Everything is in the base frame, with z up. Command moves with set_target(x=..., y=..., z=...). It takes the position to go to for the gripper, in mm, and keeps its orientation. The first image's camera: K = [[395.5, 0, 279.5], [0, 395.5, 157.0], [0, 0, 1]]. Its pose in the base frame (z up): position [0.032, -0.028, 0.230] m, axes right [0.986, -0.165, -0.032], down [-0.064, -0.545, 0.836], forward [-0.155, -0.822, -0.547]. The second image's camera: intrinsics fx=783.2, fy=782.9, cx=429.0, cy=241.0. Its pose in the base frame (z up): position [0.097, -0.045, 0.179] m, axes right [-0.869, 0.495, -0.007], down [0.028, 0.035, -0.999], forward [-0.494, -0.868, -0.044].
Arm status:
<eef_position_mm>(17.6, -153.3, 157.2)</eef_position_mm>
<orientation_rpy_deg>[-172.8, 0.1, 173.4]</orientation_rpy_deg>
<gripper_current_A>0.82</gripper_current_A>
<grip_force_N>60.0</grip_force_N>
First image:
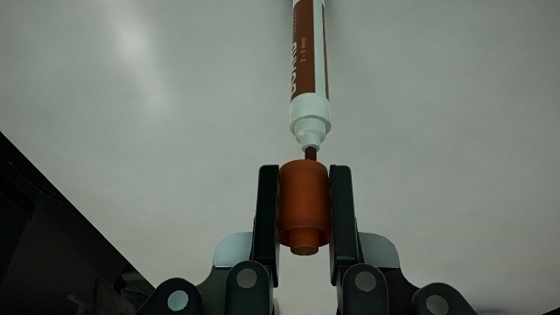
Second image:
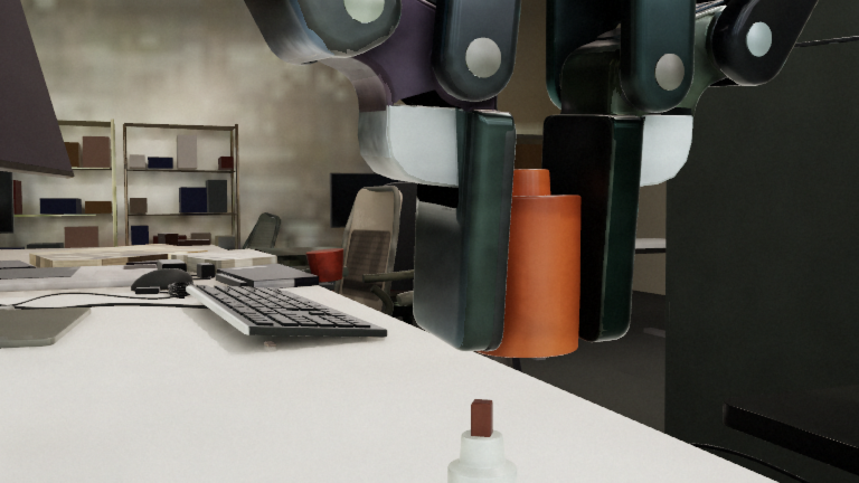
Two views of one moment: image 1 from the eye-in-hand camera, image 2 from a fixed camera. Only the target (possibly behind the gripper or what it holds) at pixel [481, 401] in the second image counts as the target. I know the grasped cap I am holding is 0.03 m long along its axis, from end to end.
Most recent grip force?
60.0 N

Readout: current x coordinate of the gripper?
17.6 mm
